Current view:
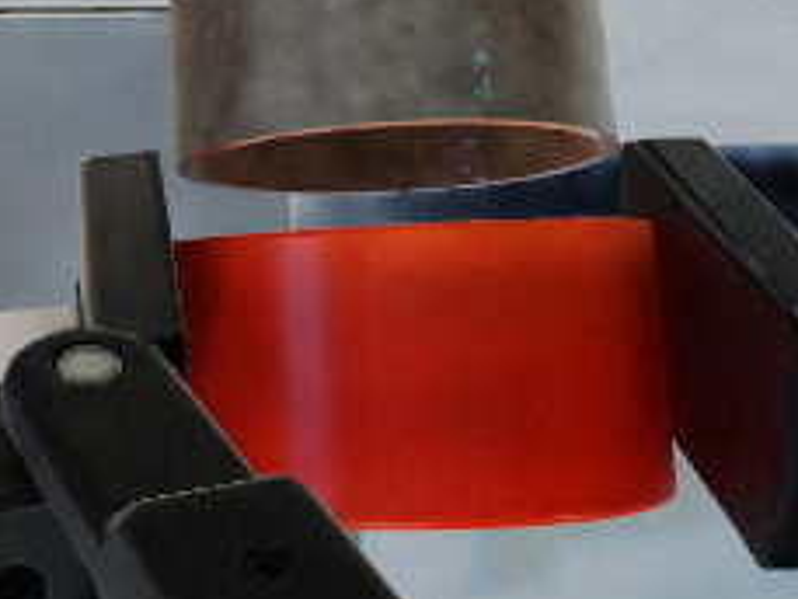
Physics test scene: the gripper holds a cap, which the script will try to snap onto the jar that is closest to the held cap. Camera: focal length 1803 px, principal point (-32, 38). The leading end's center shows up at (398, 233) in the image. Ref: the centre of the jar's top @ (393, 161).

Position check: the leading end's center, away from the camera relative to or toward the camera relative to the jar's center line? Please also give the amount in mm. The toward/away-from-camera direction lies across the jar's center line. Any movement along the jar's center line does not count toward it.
away, 5.9 mm
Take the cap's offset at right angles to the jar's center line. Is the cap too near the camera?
No
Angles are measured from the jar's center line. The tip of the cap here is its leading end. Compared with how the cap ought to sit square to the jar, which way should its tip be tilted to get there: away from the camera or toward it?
Away from the camera
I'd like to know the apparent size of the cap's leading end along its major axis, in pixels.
492 px
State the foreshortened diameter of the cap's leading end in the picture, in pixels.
16 px
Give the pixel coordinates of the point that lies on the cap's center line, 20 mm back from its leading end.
(415, 461)
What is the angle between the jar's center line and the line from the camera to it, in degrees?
81°
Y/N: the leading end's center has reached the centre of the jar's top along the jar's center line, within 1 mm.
no
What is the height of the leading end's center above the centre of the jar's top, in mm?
5.5 mm
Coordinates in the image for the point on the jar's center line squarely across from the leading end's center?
(397, 224)
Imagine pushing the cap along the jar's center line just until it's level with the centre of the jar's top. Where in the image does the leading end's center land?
(393, 172)
